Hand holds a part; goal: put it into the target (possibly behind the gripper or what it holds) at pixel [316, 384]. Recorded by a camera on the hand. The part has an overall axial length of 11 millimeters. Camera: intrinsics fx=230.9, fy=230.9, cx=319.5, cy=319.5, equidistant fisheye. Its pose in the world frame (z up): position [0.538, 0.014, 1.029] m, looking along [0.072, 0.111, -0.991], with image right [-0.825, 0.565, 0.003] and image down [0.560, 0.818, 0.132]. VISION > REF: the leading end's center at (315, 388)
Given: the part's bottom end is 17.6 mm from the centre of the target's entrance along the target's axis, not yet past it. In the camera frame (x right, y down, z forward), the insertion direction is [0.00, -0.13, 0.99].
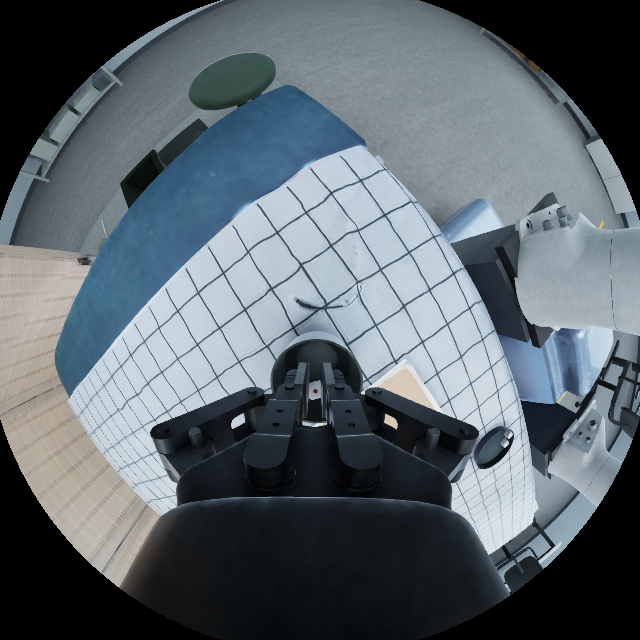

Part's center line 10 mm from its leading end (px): (315, 391)
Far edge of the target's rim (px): (315, 421)
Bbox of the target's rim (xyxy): [272, 341, 360, 421]
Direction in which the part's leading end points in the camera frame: [-0.01, 0.13, 0.99]
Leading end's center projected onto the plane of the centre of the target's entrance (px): (316, 379)
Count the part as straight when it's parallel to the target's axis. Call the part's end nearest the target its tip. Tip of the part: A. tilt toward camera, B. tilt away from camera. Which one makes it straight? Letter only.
A
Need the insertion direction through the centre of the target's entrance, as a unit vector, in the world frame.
[0.00, 0.00, -1.00]
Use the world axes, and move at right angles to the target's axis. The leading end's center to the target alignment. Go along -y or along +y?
+y
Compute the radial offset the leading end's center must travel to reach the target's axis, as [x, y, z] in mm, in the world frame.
[2.1, 3.8, 0.0]
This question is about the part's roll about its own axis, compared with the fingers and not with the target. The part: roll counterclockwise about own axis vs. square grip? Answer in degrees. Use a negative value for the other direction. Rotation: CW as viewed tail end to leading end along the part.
16.6
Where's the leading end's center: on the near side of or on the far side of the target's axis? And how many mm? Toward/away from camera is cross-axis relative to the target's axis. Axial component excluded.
4.3 mm to the near side
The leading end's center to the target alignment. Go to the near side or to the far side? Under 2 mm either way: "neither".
Far side
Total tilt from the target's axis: 15.2°
